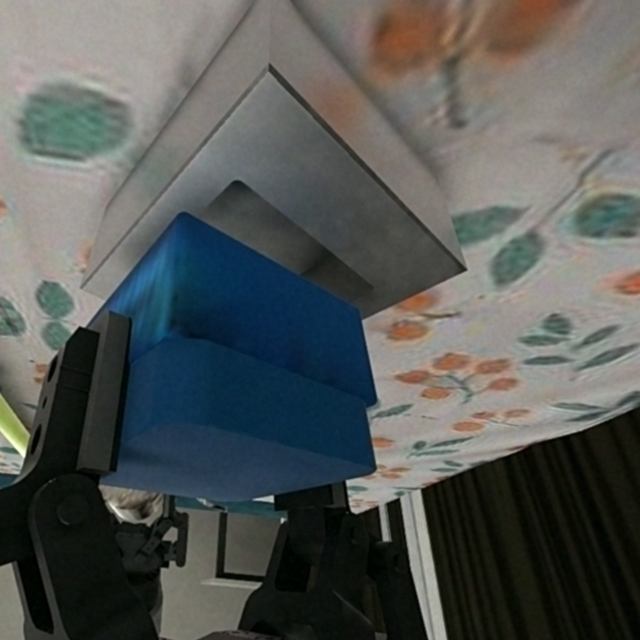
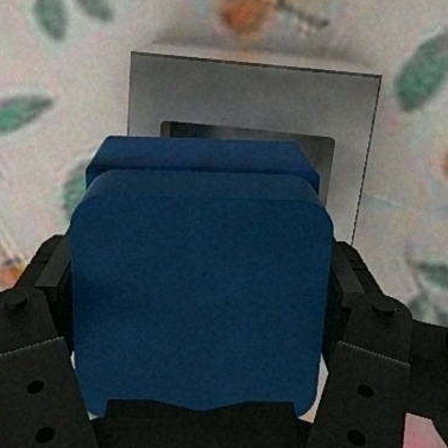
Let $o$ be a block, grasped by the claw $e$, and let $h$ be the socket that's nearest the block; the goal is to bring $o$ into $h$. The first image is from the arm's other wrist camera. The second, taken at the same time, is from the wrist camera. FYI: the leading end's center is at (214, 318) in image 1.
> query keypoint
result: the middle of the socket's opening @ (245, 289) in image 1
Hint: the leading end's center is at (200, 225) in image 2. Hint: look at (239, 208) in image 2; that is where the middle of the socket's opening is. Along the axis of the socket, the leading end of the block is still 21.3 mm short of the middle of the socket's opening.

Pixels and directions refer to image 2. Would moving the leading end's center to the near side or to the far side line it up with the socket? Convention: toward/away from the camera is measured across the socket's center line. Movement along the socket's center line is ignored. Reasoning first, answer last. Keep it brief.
Image 2: leading end at (200, 225), socket at (239, 208)
Image 1: leading end at (214, 318), socket at (245, 289)
Let g be the gap along the axis, d the offset away from image 2's camera, and s the offset to the right in image 2
s ≈ -13.9 mm
In image 2 it looks 5.9 mm out along the axis: 0.42 g + 0.9 d + 0.08 s = 5.9
In image 1 it looks 9.4 mm out along the axis: 0.76 g + 0.49 d + 0.42 s = 9.4
Solving: g = 21.5 mm, d = -2.2 mm
Final answer: far side
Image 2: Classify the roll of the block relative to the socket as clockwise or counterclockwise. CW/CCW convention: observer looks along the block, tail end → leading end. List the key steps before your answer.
Across its leading end, its midline runs from (107, 222) to (292, 227)
Matched to the socket, that would run from (107, 218) to (291, 231)
So it's rolled about 3° counterclockwise
Final answer: counterclockwise
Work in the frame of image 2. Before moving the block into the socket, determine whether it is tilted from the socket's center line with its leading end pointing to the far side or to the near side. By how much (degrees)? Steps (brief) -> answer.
If it were straight, the block would be seen about 27° from end-on
It's seen about 26° from end-on
Its tail end leans 27 - 26 = 1° to the near side, so its leading end points to the far side
Final answer: far side, 1°
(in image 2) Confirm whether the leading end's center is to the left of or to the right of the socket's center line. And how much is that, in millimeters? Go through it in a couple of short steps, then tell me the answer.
Leading end at (200, 225), socket at (239, 208)
Gap along the axis ≈ 21.3 mm
Pushed straight in, it lands at (204, 199)
Its miss has a component of 35.5 px left
Scale that way ≈ 2.56 px/mm
Offset = 35.5 / 2.56 = 13.9 mm
Final answer: left, 13.9 mm
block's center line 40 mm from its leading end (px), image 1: (212, 441)
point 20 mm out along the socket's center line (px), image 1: (243, 335)
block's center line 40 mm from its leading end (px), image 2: (198, 294)
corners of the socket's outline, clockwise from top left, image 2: (160, 119), (337, 137), (312, 291), (151, 273)
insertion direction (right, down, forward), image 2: [0.06, -0.23, 0.97]
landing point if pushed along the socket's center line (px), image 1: (219, 268)
